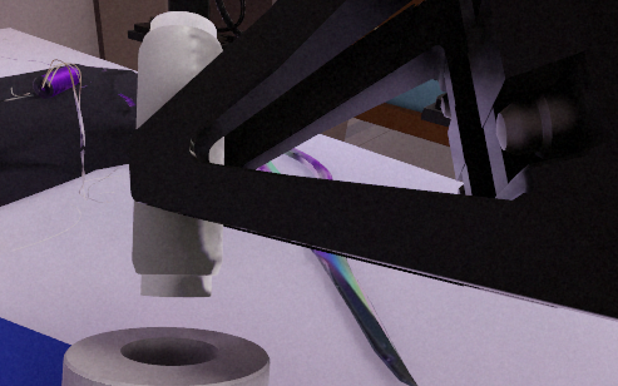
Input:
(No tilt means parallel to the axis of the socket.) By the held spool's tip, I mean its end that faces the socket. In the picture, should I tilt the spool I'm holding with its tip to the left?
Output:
Yes

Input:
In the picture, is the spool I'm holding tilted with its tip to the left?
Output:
No

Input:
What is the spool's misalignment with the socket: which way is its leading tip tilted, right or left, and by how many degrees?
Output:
Right, 2.2 degrees

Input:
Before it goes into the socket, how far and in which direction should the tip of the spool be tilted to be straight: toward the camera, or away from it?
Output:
6.2° away from the camera

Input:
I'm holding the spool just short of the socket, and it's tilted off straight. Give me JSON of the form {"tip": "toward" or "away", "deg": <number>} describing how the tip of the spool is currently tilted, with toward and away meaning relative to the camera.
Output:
{"tip": "toward", "deg": 6.2}

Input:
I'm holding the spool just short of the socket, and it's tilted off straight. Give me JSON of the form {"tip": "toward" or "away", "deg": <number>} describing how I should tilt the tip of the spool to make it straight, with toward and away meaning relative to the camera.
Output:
{"tip": "away", "deg": 6.2}
